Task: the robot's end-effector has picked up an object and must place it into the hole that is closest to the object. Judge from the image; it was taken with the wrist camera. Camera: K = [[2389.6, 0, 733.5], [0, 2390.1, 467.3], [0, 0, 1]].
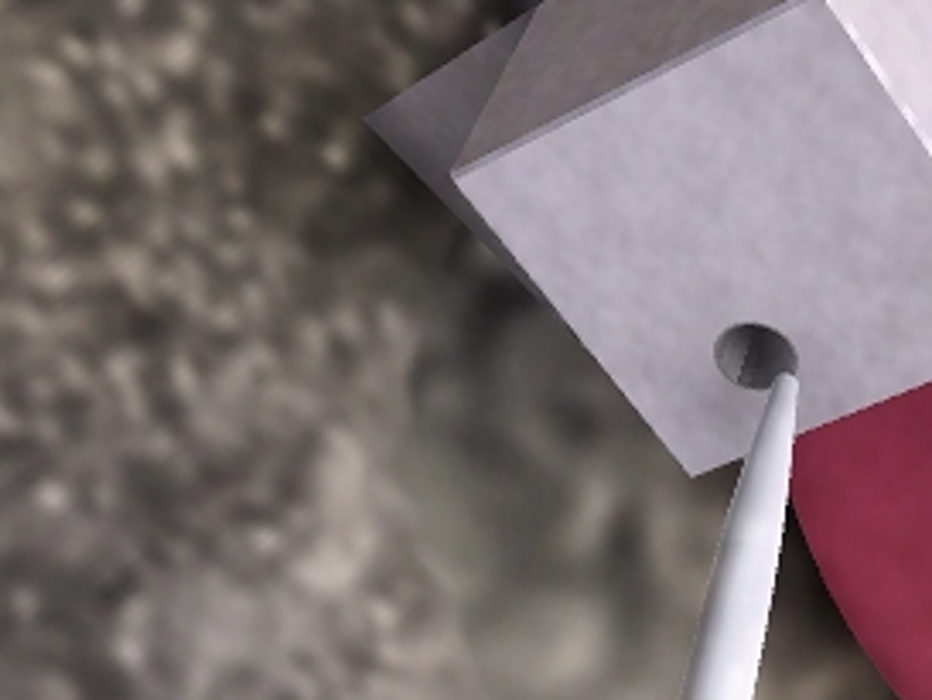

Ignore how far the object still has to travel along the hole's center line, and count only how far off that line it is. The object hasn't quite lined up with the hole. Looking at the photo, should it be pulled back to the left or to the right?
It should be pulled back to the left.

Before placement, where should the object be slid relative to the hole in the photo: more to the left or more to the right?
It should be slid more to the left.

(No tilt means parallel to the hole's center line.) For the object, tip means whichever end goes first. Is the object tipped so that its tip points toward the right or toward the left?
Its tip points toward the left.

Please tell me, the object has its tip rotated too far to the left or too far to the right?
Too far to the left.
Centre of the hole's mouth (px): [755, 356]
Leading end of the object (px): [785, 383]
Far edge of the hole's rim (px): [746, 386]
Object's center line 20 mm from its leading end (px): [755, 518]
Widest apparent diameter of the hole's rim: 80 px
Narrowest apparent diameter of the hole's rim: 62 px
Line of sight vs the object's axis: 39 degrees
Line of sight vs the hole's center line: 39 degrees
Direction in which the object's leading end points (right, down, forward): [0.15, -0.64, 0.75]
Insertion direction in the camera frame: [0.20, -0.64, 0.75]
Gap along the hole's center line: 2.9 mm
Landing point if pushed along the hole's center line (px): [791, 365]
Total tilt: 3 degrees
